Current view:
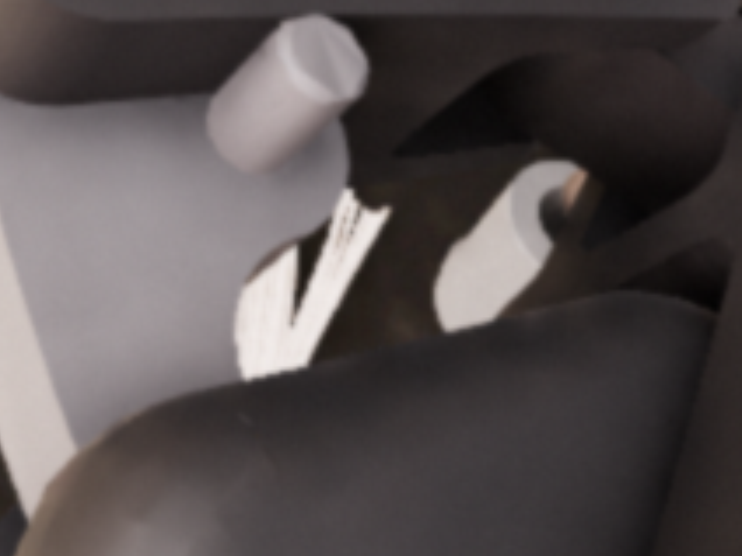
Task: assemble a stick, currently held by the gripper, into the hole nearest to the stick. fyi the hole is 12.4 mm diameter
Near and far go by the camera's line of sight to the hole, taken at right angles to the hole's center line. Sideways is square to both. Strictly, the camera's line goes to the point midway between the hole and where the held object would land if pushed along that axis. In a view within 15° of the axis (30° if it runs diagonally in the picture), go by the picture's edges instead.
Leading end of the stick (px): (585, 213)
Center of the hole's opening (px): (576, 222)
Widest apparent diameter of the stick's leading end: 80 px
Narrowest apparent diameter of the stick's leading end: 43 px
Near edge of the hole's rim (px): (554, 245)
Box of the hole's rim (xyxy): [538, 186, 612, 259]
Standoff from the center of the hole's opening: 2.4 mm
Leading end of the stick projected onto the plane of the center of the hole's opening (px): (578, 221)

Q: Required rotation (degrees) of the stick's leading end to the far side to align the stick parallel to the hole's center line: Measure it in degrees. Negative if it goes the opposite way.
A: +11

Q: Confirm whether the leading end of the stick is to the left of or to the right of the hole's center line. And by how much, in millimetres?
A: 0.1 mm right

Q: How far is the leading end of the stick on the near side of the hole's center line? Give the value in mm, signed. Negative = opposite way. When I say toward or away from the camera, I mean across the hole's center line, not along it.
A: -0.3
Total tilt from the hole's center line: 16°
